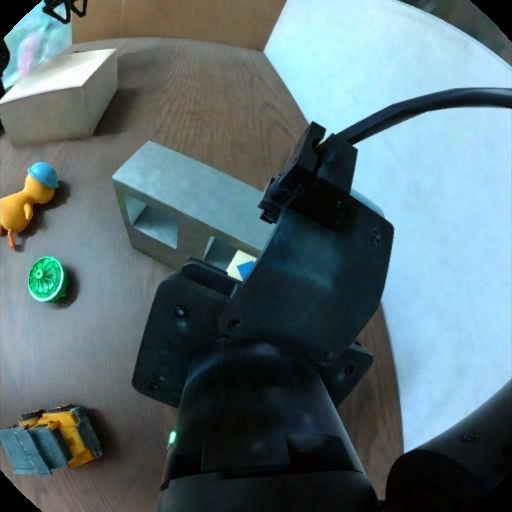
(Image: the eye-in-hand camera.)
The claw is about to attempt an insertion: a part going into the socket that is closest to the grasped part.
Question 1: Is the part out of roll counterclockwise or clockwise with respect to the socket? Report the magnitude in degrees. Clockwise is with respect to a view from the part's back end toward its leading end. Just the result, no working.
Counterclockwise, 1.0°
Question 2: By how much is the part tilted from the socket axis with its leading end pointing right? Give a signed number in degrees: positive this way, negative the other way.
-0.4
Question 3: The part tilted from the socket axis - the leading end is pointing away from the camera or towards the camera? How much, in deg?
Towards, 1.7°
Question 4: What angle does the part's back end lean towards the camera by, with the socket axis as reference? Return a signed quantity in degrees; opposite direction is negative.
-1.7
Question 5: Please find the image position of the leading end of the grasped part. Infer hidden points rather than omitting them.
(259, 274)
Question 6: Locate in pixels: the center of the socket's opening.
(233, 263)
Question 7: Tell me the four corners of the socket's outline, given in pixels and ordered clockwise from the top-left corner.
(210, 235), (273, 266), (252, 285), (201, 261)
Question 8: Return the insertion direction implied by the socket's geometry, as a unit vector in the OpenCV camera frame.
[0.32, -0.81, 0.49]
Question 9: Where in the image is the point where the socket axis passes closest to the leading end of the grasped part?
(233, 264)
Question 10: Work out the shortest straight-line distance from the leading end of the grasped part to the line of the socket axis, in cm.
2.22 cm
